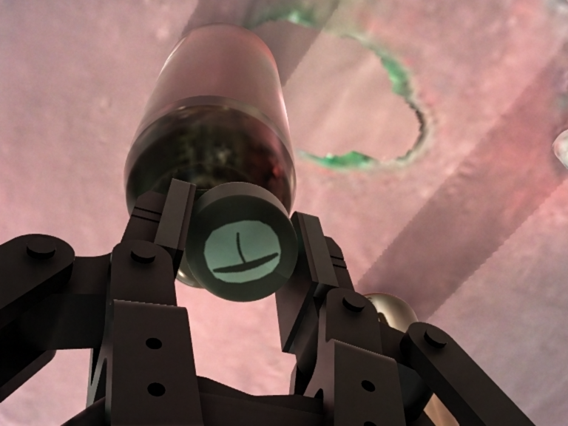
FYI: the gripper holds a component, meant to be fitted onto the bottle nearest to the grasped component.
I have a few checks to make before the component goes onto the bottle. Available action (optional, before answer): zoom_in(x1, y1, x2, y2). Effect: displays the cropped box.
zoom_in(80, 90, 340, 350)
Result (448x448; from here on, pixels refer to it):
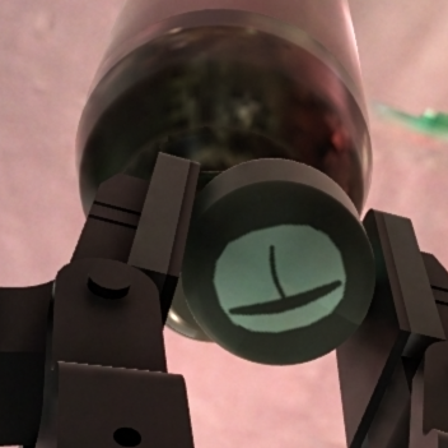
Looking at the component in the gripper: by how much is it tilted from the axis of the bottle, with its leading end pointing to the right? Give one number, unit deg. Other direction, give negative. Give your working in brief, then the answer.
Leading end at (273, 244)
10 mm back along its center line: (277, 267)
If it were straight, that would be at (272, 277)
The difference has a component of 3.6 px to the right
At about 6.65 px/mm, that's 3.6 / 6.65 = 0.5 mm
Its back end leans asin(0.5 / 10) = 3° that way, so its leading end points to the left
Final answer: -3
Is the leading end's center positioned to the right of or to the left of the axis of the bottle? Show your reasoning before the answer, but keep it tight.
Leading end at (273, 244), bottle at (211, 295)
Gap along the axis ≈ 6.1 mm
Pushed straight on, it lands at (274, 225)
Its miss has a component of 55.6 px to the right
Scale that way ≈ 5.95 px/mm
Offset = 55.6 / 5.95 = 9.3 mm
Final answer: right
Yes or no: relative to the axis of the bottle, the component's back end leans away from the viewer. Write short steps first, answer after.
If it were straight, the component would be seen about 30° from end-on
It's seen about 20° from end-on
Its back end leans 30 - 20 = 10° toward the viewer, so its leading end points away from the viewer
Final answer: no
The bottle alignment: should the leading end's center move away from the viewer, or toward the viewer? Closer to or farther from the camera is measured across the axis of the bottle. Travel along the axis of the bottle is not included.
away
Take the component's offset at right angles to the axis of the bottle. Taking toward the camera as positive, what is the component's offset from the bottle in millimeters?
14.9 mm
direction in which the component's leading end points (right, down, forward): [-0.13, -0.31, 0.94]
